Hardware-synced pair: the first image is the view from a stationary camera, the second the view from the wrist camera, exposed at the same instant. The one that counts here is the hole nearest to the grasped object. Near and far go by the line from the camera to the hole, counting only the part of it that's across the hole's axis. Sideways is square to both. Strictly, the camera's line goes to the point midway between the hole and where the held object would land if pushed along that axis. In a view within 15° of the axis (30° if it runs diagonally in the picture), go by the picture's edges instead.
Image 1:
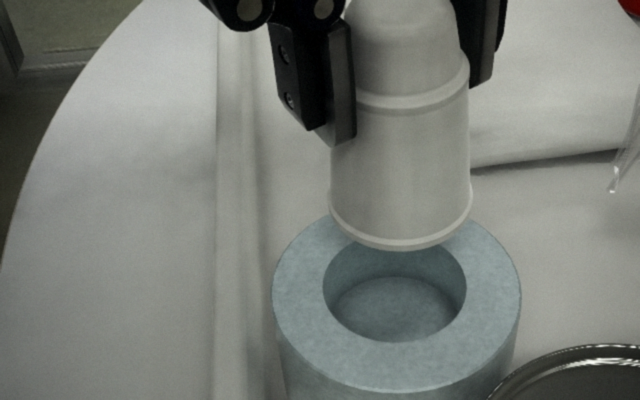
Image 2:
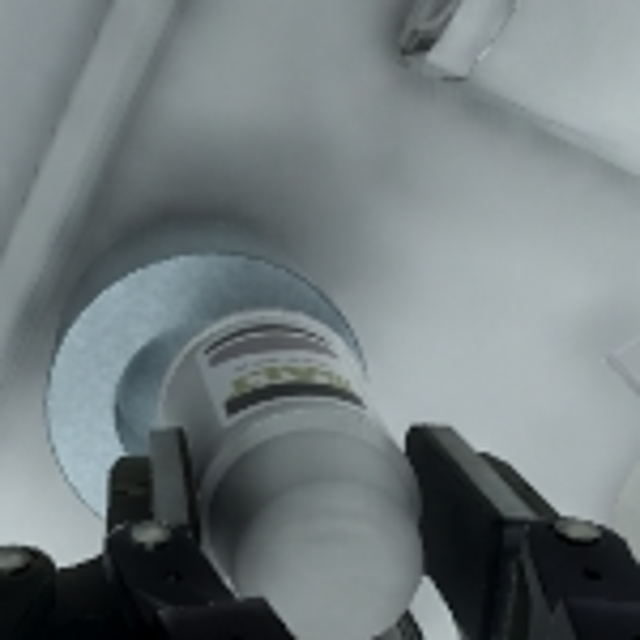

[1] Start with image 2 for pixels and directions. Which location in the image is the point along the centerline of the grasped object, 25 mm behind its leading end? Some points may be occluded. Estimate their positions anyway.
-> (280, 453)
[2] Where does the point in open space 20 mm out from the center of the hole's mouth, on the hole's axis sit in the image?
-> (214, 442)
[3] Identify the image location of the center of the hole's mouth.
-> (206, 410)
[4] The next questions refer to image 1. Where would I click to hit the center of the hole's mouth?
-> (393, 283)
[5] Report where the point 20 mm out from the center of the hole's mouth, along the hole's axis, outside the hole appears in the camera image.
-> (393, 241)
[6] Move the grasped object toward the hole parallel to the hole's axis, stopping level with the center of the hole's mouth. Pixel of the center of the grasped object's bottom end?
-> (399, 252)
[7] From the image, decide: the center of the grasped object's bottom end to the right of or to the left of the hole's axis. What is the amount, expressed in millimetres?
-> 1.8 mm right
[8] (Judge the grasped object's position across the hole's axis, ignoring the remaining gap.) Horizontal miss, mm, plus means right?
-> 1.8 mm
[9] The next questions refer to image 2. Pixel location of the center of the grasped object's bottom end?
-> (260, 406)
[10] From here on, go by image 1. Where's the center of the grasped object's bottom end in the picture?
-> (399, 199)
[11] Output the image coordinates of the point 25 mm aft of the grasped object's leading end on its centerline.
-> (399, 138)
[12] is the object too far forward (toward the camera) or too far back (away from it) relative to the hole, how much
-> too far back, 14.1 mm
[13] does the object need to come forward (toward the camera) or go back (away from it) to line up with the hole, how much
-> forward, 14.1 mm
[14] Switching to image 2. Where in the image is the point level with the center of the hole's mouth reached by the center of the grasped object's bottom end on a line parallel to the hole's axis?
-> (245, 370)
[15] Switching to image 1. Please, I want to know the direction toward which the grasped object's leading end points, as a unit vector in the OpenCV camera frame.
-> [0.07, 0.72, 0.69]
